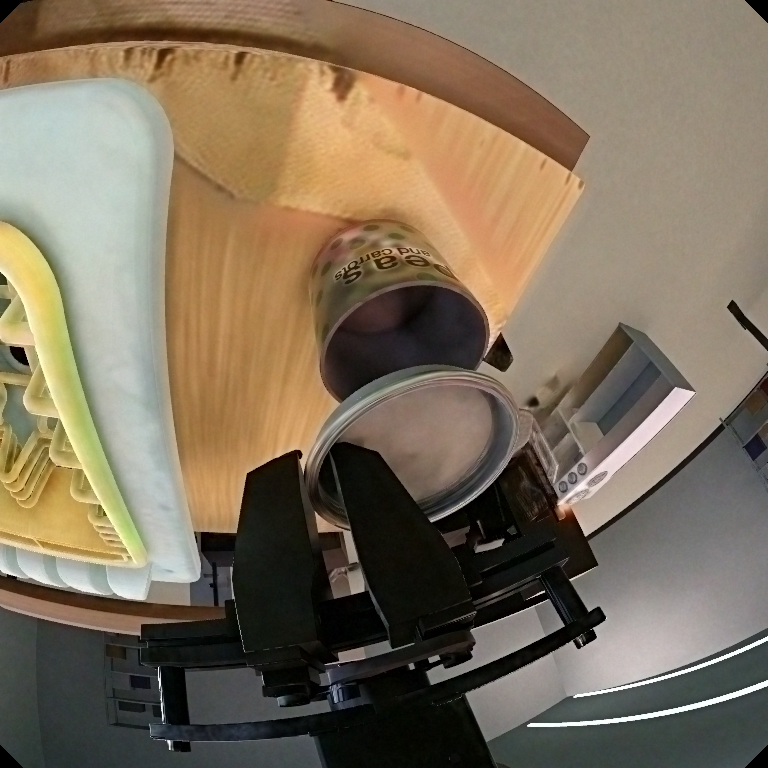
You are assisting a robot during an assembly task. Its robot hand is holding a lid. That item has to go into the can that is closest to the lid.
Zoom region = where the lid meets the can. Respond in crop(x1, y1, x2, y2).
crop(220, 240, 580, 600)
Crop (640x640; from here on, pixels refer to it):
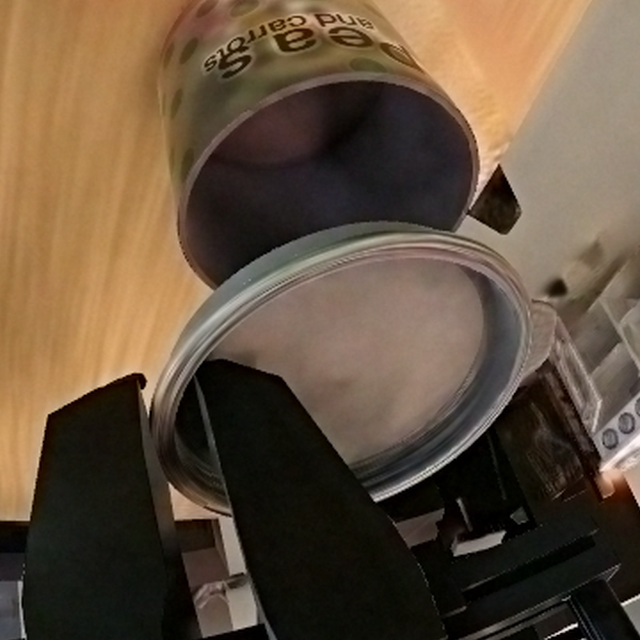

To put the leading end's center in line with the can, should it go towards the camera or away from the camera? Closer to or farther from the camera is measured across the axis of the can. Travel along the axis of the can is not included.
Towards

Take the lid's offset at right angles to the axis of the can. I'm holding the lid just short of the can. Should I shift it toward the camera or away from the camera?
I should shift it toward the camera.

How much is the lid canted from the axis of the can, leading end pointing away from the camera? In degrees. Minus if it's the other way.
8
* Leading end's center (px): (338, 369)
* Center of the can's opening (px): (335, 211)
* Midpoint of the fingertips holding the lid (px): (179, 422)
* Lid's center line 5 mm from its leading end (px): (349, 390)
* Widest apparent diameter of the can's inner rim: 298 px
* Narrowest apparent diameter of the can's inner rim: 212 px
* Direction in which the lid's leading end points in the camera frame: [-0.28, -0.57, 0.77]
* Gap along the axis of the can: 33.8 mm
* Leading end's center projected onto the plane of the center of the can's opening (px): (292, 230)
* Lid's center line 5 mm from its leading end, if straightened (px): (347, 394)
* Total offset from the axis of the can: 9.5 mm
